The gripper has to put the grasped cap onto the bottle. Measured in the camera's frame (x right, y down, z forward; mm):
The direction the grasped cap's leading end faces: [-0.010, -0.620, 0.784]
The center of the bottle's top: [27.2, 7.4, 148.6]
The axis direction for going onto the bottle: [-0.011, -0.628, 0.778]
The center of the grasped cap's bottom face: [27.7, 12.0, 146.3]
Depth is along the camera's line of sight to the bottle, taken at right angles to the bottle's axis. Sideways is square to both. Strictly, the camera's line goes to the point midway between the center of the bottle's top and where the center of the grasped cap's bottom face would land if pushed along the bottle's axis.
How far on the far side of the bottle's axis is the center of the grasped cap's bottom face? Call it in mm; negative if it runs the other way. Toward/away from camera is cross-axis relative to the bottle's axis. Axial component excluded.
2.2

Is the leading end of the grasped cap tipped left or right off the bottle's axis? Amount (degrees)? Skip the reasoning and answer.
0°

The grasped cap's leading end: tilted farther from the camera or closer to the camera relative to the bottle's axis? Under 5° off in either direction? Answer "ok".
ok
